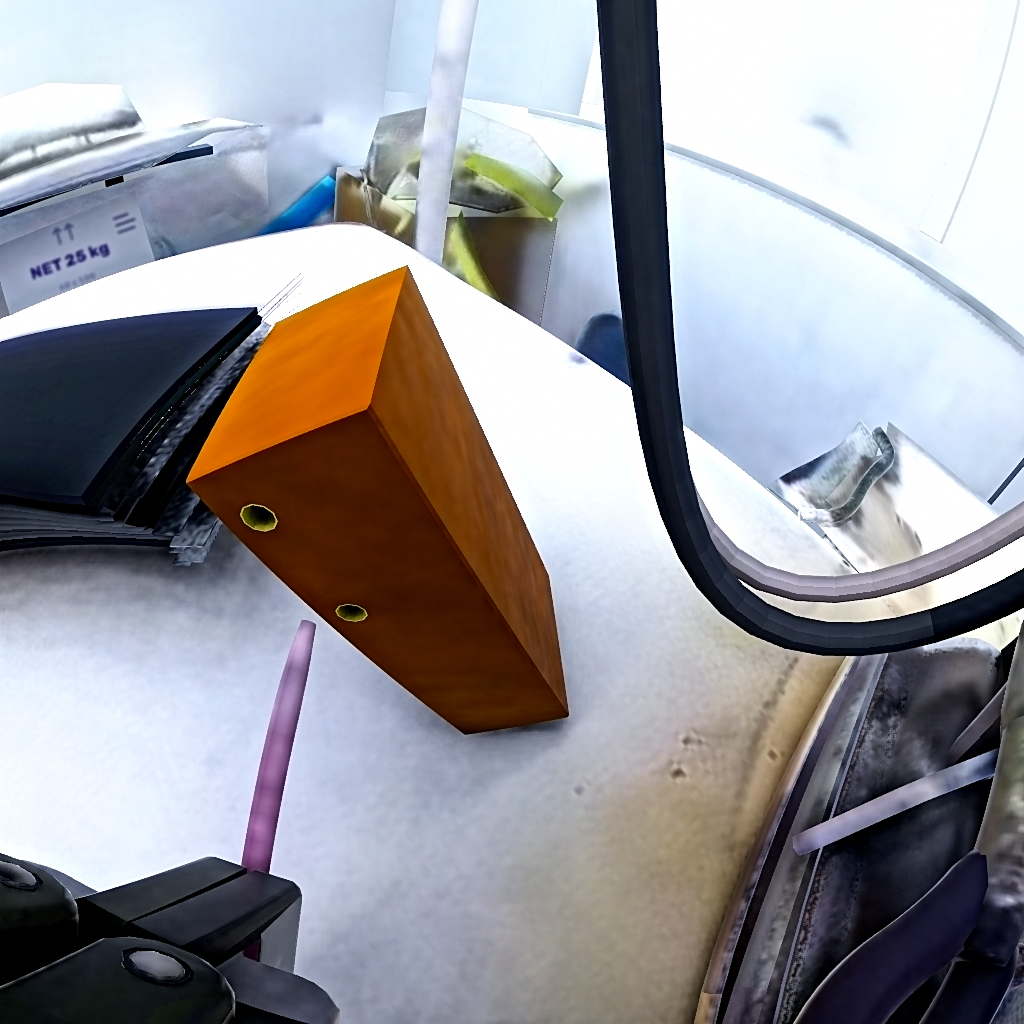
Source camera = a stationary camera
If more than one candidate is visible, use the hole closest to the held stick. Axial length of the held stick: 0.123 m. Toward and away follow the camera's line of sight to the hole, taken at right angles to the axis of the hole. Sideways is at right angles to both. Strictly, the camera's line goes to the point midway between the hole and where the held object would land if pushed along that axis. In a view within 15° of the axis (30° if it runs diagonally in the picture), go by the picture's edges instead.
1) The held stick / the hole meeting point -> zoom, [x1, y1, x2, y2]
[180, 520, 450, 790]
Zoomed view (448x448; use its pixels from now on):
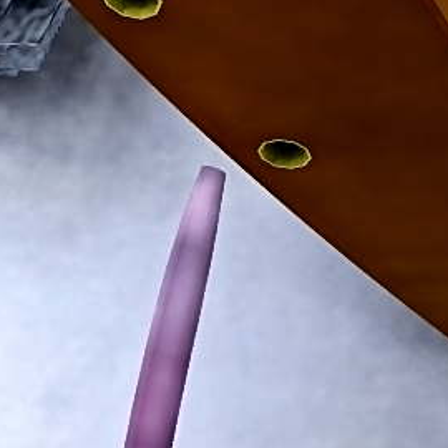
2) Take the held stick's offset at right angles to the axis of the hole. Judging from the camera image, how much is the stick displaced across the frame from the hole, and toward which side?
7 mm toward the left
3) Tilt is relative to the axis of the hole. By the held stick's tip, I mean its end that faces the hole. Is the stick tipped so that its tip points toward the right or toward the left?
Its tip points toward the right.
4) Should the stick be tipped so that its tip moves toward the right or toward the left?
Its tip should move toward the left.
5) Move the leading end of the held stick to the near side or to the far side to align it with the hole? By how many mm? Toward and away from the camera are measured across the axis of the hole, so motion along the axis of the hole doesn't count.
0 mm
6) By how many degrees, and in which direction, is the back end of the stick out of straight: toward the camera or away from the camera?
13°, away from the camera
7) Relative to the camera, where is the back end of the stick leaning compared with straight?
Away from the camera
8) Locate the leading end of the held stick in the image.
(213,170)
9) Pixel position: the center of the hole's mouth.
(284,154)
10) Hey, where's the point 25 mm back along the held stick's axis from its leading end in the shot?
(153,417)
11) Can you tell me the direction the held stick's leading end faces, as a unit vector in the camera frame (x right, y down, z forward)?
[0.11, -0.83, 0.54]
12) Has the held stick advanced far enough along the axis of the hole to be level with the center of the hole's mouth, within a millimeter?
No
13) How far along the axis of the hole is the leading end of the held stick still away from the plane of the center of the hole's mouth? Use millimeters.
4 mm
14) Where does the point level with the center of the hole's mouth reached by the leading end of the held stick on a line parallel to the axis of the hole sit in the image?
(219,140)
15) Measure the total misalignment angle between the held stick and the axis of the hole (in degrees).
15 degrees
